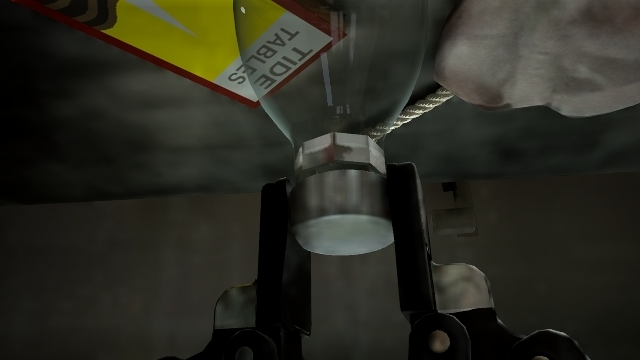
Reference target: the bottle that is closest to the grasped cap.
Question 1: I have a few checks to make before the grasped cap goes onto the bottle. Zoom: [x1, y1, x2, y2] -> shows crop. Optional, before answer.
[260, 120, 410, 270]
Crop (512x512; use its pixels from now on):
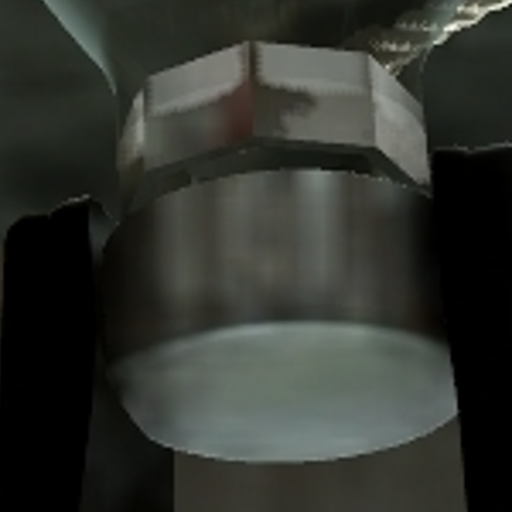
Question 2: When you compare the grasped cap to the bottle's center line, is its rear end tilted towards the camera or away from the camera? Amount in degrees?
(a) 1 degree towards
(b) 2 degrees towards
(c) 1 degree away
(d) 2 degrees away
b
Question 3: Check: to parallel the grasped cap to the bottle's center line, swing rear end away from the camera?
yes
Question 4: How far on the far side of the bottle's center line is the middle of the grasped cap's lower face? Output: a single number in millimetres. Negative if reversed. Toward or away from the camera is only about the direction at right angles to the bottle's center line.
3
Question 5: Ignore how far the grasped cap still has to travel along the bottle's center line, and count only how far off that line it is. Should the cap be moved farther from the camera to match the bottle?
No
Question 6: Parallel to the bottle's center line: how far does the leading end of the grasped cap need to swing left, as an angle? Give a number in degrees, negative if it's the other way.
0
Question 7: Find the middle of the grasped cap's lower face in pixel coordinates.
(284, 261)
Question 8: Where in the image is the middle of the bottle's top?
(273, 212)
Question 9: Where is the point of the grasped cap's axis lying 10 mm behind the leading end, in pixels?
(290, 376)
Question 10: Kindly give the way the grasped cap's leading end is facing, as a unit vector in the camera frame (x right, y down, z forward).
[-0.02, -0.87, 0.49]
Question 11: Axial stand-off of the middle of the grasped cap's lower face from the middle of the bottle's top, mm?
3 mm
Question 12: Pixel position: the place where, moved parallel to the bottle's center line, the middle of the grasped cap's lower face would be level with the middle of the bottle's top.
(283, 228)
